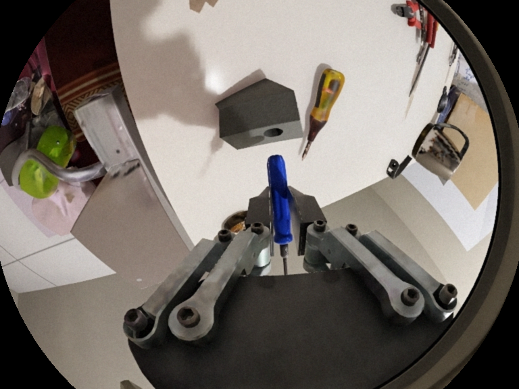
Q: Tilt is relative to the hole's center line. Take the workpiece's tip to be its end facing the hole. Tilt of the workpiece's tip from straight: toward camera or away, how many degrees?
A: Toward, 4°
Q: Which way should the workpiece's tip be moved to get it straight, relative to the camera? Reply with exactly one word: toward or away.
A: away
